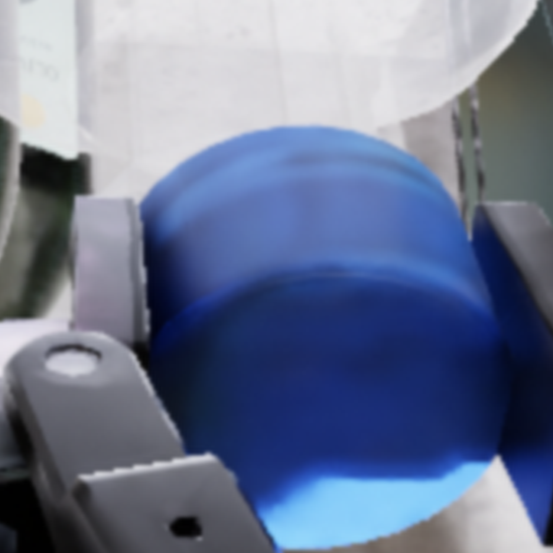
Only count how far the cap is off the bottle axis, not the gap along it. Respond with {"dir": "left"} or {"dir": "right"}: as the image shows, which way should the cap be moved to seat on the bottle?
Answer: {"dir": "left"}
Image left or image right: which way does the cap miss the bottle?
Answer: Image right
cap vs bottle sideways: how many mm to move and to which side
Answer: 5.5 mm, left
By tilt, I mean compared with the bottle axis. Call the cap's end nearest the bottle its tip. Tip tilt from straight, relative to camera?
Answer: 19° away from the camera.
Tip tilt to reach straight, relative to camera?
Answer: 19° toward the camera.
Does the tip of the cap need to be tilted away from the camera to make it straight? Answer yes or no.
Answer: no
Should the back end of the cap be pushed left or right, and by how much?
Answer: Left, 2°
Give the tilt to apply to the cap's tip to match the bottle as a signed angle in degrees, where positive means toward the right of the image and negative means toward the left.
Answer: +2°
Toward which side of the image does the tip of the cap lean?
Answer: Left
